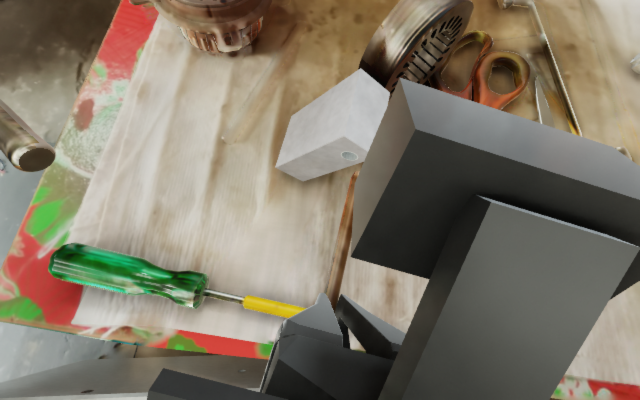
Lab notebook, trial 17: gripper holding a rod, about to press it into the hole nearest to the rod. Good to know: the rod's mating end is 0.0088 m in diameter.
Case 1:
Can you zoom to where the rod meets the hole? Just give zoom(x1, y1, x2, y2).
zoom(310, 130, 410, 230)
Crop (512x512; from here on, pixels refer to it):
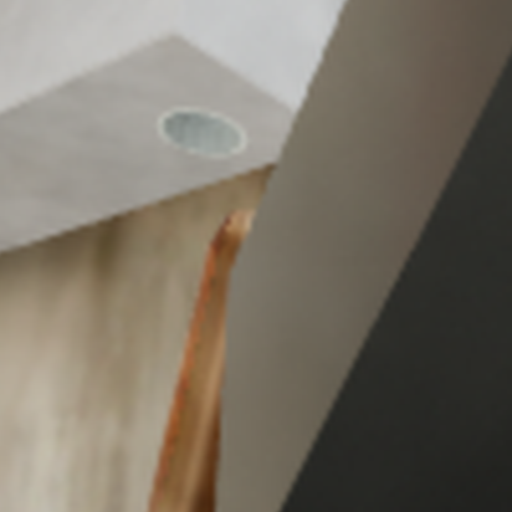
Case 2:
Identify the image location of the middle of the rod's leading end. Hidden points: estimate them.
(249, 222)
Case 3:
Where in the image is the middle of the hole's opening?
(201, 133)
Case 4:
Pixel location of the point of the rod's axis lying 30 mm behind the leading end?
(199, 442)
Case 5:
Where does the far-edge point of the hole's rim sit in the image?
(198, 152)
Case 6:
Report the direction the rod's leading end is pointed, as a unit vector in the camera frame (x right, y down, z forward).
[0.24, -0.92, 0.32]
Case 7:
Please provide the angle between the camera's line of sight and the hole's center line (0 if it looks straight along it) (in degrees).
62°
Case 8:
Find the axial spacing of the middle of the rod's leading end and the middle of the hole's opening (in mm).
9.9 mm
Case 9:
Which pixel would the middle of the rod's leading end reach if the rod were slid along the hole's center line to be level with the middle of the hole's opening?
(264, 153)
